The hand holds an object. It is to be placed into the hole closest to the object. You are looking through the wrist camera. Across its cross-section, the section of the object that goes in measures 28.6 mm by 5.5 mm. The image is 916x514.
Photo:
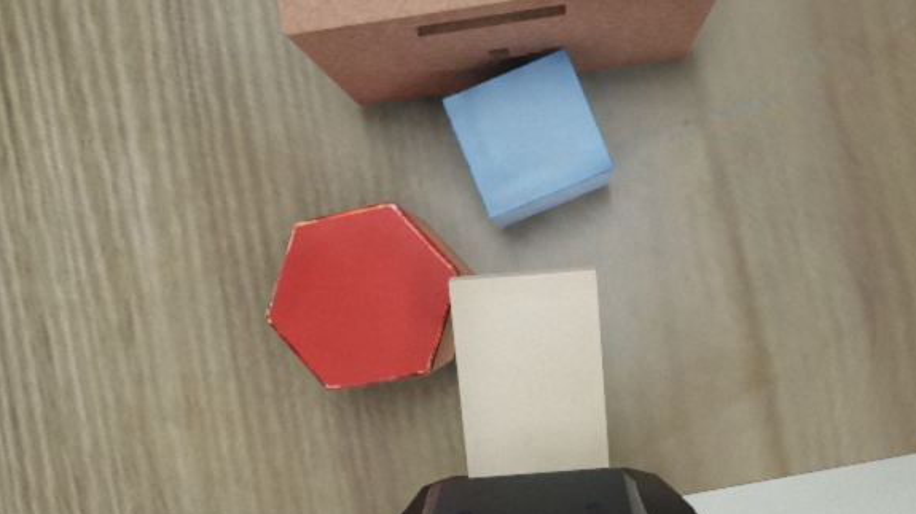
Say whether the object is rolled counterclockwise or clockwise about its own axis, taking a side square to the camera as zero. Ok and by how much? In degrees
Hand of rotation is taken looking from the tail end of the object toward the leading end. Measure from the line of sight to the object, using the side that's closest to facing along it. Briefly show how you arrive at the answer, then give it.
Across its leading end, its midline runs from [448, 279] to [595, 267]
Square to the camera, that would run from [448, 279] to [595, 266]
So it's rolled about 2° counterclockwise
So: 2° counterclockwise
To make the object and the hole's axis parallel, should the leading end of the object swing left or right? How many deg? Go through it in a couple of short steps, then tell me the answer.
Leading end at [521, 273]
30 mm back along its center line: [534, 414]
If it were straight, that would be at [542, 426]
The difference has a component of 6.6 px left
At about 5.03 px/mm, that's 6.6 / 5.03 = 1.3 mm
Its tail end leans asin(1.3 / 30) = 2° that way, so its leading end points right
So: 2° left
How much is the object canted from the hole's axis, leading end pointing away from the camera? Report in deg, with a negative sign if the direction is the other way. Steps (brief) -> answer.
If it were straight, the object would be seen about 88° from end-on
It's seen about 106° from end-on
Its tail end leans 106 - 88 = 18° away from the camera, so its leading end points toward the camera
So: -18
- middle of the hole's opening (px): [490, 20]
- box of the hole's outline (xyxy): [413, 3, 566, 37]
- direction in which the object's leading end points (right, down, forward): [-0.09, -0.95, -0.29]
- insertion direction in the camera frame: [-0.13, -0.99, 0.02]
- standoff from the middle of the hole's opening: 49.6 mm
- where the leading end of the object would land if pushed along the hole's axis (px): [488, 21]
